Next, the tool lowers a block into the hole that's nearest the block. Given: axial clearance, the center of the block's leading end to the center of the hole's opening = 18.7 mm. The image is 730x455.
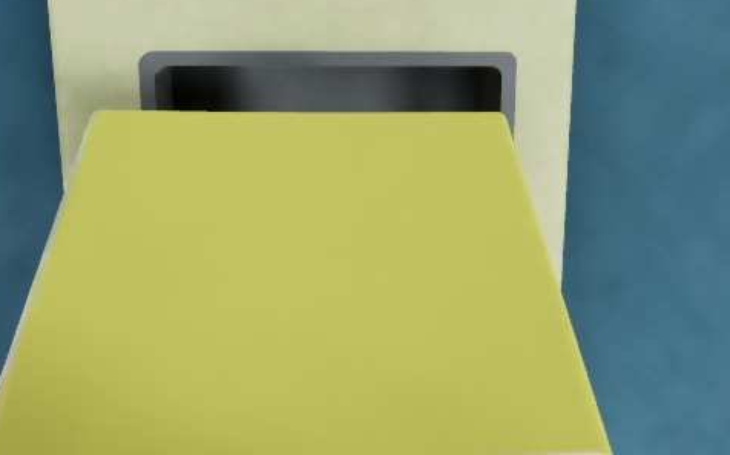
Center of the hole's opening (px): x=332, y=231
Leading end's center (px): x=301, y=252
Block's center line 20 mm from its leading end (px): x=301, y=329
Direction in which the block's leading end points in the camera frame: [-0.05, -0.66, 0.75]
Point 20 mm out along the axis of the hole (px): x=337, y=257
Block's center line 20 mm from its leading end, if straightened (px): x=303, y=284
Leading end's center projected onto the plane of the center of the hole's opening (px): x=300, y=228

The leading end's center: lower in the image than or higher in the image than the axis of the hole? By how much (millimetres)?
Higher, 1 mm

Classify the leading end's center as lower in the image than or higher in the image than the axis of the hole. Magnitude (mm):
Higher, 1 mm

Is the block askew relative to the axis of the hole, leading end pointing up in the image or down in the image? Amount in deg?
Up, 28 degrees

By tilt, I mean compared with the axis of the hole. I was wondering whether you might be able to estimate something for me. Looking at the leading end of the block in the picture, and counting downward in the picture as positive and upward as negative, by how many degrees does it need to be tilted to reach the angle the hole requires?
+28°

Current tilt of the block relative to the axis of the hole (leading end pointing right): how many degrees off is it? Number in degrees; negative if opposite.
1

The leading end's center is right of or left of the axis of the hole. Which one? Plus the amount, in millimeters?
Left, 7 mm

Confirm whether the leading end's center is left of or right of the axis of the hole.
Left

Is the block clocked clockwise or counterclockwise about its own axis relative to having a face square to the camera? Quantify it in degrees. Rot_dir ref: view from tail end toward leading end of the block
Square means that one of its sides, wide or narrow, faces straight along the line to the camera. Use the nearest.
Counterclockwise, 1 degree
